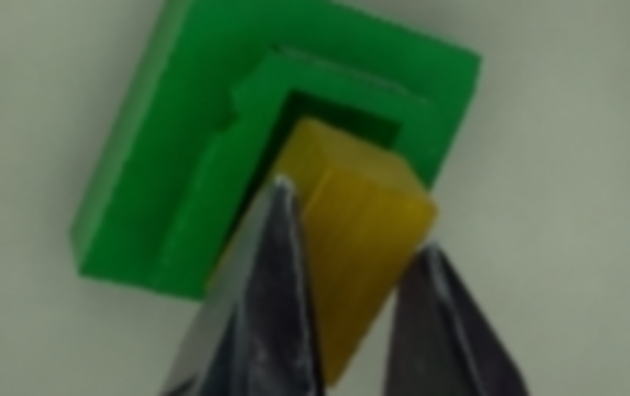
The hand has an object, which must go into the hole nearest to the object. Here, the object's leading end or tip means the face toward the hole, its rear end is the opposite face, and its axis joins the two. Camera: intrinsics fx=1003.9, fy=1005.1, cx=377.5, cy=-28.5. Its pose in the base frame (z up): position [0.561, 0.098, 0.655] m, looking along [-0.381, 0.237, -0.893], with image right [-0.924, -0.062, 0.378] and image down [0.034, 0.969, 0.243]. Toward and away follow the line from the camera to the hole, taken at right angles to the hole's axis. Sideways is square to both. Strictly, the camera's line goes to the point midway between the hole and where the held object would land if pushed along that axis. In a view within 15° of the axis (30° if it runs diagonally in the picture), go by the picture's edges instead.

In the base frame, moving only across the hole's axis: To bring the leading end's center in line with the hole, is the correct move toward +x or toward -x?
-x
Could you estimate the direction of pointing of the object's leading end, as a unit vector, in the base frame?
[-0.09, -0.04, -1.00]
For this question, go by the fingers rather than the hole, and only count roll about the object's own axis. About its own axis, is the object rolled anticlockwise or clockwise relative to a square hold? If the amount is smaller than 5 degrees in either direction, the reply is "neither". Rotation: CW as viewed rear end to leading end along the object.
clockwise
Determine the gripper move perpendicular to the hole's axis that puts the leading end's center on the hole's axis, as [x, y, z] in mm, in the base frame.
[-1.5, -0.9, 0.0]
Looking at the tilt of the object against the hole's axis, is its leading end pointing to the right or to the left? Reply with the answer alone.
right
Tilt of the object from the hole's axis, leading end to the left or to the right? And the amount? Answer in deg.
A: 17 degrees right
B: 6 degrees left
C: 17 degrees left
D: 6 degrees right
D
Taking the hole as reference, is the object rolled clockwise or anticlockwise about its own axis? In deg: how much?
5 degrees clockwise
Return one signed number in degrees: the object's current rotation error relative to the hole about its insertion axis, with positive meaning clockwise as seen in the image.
5
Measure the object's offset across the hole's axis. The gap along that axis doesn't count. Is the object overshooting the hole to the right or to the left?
left
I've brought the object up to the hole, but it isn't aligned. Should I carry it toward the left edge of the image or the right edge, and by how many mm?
The right edge, 2 mm
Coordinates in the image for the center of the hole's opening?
(307, 200)
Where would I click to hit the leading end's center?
(305, 221)
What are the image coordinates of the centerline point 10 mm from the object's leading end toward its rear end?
(324, 264)
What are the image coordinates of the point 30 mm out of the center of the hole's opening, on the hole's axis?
(397, 328)
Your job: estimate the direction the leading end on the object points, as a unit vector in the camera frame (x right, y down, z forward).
[-0.29, -0.28, 0.91]
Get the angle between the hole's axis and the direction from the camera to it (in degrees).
33
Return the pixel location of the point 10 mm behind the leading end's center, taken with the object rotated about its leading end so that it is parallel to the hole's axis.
(331, 260)
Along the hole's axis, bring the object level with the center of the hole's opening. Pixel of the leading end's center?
(296, 207)
